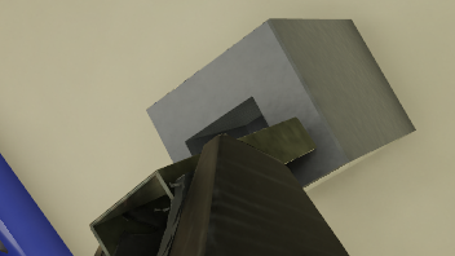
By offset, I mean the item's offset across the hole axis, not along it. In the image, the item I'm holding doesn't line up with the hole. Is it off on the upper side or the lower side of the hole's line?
lower
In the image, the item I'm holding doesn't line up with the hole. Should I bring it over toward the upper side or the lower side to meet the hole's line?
upper
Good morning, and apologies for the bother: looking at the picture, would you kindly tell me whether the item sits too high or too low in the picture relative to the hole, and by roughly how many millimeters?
Too low, by 3.7 mm
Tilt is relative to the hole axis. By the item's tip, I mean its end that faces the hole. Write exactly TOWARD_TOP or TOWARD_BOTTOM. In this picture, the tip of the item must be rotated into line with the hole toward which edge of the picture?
TOWARD_BOTTOM
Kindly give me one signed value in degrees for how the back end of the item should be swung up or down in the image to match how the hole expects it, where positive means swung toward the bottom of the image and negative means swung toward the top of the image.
-3°
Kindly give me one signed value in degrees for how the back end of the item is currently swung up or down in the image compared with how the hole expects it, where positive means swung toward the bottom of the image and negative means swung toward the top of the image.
+3°
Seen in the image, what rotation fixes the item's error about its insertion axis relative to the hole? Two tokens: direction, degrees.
clockwise 4
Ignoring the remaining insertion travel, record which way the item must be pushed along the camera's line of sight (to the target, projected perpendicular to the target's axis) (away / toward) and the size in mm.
Away, 10.4 mm
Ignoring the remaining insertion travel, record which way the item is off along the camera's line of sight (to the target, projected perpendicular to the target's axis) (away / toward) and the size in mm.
Toward, 10.4 mm
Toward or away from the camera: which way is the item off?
Toward the camera
